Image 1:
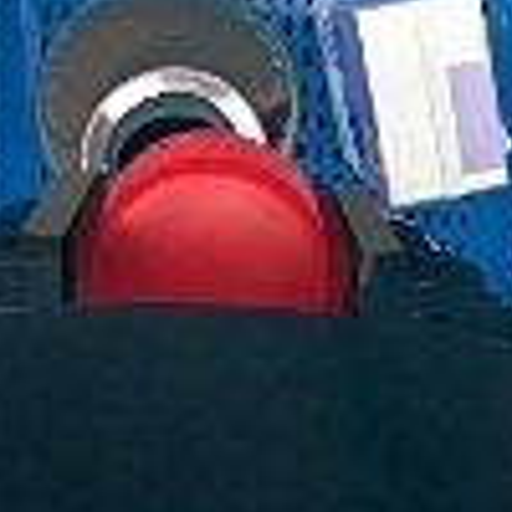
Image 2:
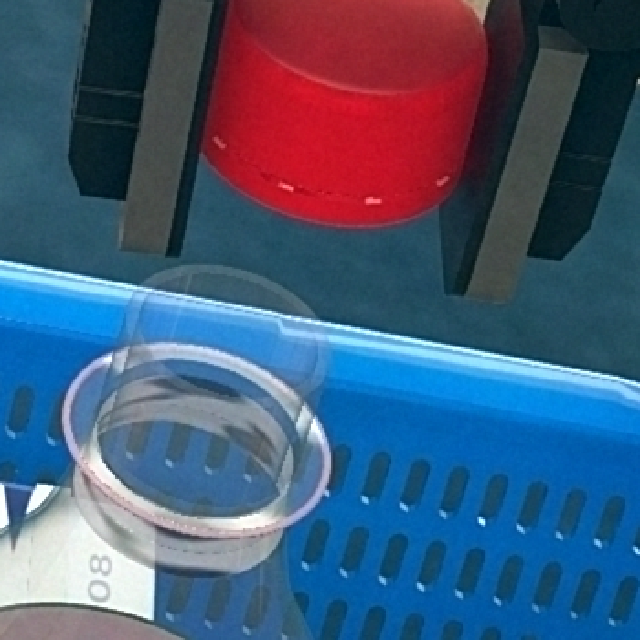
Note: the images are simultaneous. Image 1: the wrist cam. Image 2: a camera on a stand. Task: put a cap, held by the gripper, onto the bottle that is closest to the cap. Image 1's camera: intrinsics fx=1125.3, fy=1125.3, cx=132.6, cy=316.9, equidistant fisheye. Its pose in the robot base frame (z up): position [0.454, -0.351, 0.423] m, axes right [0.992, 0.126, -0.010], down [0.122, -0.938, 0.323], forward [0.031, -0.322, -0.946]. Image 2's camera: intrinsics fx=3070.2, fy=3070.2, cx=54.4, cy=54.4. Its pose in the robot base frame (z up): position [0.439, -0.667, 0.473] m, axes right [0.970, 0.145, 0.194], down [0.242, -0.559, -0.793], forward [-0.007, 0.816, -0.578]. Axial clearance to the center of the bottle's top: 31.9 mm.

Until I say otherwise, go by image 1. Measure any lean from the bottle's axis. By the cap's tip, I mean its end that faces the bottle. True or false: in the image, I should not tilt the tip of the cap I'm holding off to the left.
False
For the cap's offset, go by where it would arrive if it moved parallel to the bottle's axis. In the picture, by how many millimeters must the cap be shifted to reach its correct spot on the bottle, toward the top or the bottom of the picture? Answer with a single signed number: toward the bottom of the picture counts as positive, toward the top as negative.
-1.6 mm
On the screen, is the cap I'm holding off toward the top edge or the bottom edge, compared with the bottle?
bottom
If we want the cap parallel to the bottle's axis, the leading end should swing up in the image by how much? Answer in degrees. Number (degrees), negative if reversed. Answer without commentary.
-1
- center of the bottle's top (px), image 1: (177, 180)
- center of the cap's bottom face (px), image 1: (210, 240)
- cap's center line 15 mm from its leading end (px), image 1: (210, 274)
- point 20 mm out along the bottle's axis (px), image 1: (181, 208)
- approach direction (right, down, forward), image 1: [0.01, -0.32, 0.95]
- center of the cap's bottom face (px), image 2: (326, 136)
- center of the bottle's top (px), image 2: (229, 334)
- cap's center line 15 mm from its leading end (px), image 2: (353, 29)
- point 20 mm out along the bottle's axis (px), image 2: (268, 203)
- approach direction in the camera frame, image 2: [-0.19, 0.79, 0.58]
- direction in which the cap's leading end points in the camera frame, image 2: [-0.14, 0.79, 0.60]
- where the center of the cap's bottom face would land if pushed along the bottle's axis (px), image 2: (259, 348)
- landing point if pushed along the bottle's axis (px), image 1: (199, 190)
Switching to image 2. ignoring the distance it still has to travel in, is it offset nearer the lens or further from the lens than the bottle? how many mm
nearer the lens, 0.8 mm
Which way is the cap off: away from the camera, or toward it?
toward
